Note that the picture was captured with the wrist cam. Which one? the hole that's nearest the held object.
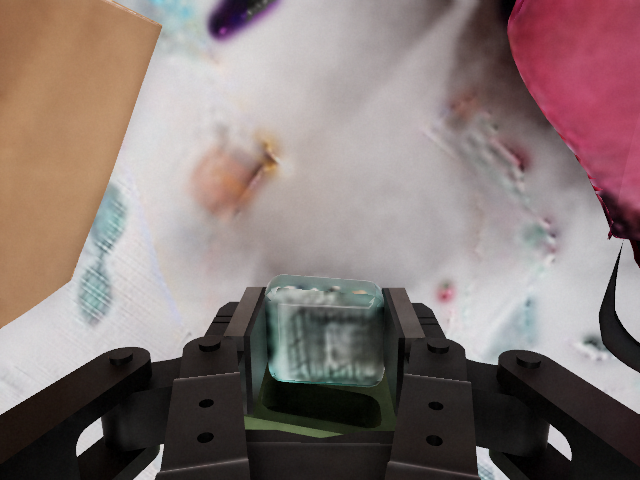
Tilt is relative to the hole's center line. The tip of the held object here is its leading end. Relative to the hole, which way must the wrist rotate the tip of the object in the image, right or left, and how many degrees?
Left, 6.8 degrees
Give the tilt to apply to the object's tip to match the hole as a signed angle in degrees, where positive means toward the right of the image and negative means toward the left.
-6.8°
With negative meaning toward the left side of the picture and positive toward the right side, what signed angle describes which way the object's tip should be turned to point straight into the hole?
-6.8°
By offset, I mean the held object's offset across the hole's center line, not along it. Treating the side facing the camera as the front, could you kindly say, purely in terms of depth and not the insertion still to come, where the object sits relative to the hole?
Behind it
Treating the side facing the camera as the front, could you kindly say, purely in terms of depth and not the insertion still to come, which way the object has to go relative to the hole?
Toward the front
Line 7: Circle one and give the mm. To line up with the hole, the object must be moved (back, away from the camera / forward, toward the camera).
Forward, toward the camera, 4.2 mm
